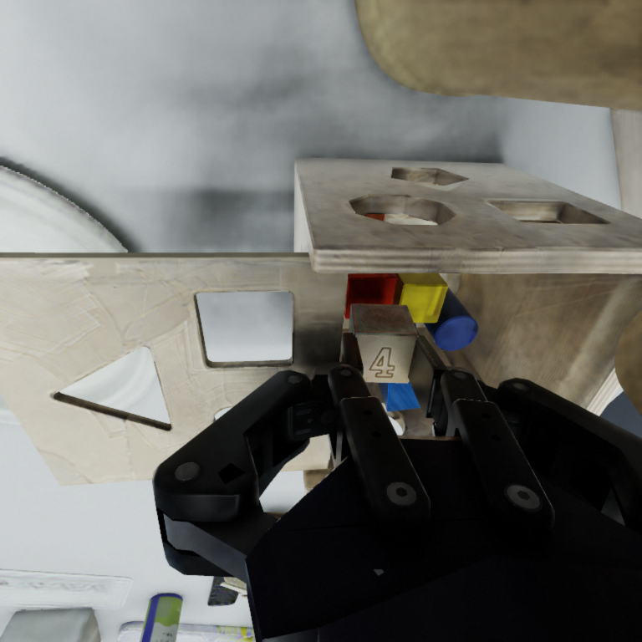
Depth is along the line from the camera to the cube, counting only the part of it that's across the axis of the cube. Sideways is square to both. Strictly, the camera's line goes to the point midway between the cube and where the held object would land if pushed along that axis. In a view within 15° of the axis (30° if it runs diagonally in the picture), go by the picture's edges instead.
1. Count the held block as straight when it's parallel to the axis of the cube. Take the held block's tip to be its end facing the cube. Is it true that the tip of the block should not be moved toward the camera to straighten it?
No
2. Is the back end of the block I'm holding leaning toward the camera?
Yes.
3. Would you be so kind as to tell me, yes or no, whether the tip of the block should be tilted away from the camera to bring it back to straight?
No
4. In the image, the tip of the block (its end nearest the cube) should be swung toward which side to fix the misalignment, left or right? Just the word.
left
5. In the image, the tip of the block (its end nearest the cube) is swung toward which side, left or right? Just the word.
right
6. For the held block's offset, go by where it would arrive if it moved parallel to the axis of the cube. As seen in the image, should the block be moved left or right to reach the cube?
Right
